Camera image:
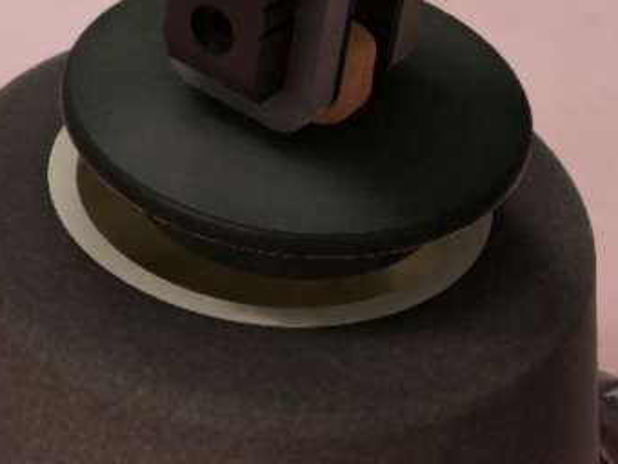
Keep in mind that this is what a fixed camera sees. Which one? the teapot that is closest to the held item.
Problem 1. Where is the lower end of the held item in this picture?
(287, 180)
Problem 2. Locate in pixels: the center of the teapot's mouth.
(271, 184)
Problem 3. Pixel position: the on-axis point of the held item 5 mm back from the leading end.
(291, 149)
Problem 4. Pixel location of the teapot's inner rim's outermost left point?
(76, 160)
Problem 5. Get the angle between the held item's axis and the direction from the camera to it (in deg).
54
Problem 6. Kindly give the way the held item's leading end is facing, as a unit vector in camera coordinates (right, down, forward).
[-0.10, 0.80, 0.59]
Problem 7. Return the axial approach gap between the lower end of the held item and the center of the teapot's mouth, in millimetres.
4
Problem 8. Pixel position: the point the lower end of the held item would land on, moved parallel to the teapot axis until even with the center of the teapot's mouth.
(284, 202)
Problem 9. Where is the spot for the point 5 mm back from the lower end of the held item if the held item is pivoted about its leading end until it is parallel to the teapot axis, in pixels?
(291, 149)
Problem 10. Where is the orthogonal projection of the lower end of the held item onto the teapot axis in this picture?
(274, 162)
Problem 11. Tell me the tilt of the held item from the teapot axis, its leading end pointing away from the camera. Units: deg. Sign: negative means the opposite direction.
0
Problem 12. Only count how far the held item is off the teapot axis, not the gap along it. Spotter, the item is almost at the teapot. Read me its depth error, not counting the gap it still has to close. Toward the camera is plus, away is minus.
+3 mm
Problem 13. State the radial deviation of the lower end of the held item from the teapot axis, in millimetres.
4
